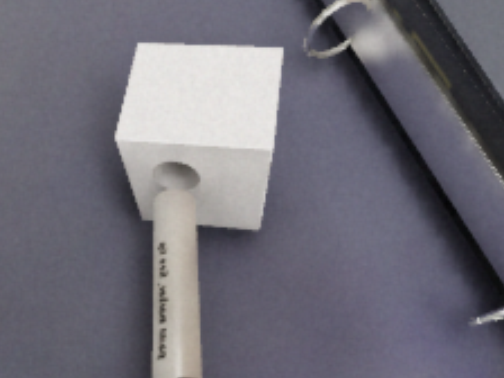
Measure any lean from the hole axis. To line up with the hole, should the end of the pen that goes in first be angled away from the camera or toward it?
toward
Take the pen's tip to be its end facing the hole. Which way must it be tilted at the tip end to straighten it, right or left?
right
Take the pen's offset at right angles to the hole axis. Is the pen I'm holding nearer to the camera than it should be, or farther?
It's farther than it should be.
